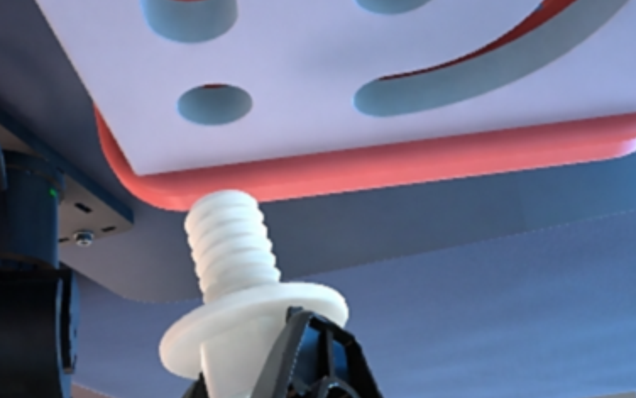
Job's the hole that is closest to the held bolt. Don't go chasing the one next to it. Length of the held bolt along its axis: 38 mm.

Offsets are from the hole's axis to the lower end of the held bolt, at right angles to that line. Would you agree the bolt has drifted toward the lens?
Yes
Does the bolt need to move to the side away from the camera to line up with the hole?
Yes
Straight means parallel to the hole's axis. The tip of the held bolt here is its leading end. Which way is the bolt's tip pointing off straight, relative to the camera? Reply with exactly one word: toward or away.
away
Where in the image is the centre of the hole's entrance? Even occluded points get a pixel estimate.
(214, 105)
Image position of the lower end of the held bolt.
(220, 205)
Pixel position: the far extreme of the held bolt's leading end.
(222, 222)
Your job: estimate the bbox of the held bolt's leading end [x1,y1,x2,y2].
[185, 185, 254, 224]
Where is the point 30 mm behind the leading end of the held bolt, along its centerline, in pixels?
(260, 354)
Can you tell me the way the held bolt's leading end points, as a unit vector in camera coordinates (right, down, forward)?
[-0.25, -0.88, 0.41]
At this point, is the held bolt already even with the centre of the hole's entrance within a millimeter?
No
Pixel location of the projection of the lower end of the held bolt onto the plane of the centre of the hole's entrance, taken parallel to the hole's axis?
(210, 81)
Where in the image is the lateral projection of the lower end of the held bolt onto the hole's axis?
(224, 225)
